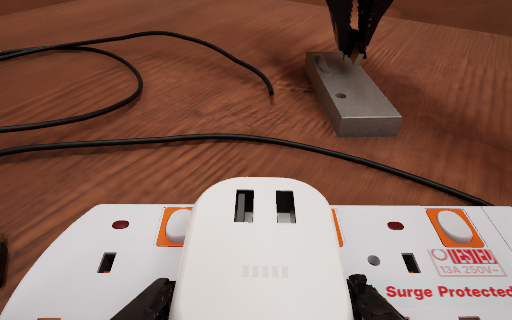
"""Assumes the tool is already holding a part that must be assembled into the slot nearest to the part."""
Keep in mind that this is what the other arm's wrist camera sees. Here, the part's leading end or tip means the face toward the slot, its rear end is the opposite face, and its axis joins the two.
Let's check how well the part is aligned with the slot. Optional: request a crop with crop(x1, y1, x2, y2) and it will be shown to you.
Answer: crop(270, 0, 400, 130)
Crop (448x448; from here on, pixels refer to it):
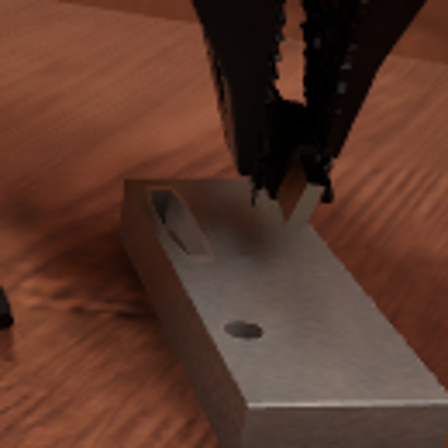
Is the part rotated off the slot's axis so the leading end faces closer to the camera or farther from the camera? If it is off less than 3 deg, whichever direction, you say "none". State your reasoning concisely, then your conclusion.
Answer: If it were straight, the part would be seen about 72° from end-on
It's seen about 59° from end-on
Its rear end leans 72 - 59 = 13° closer to the camera, so its leading end points farther from the camera
So: Farther
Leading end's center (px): (272, 175)
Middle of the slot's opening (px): (178, 221)
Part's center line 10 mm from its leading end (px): (289, 140)
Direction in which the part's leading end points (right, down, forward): [-0.20, 0.58, 0.79]
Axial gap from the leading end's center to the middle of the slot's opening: 13.7 mm
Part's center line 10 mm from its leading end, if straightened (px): (280, 134)
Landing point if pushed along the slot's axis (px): (262, 229)
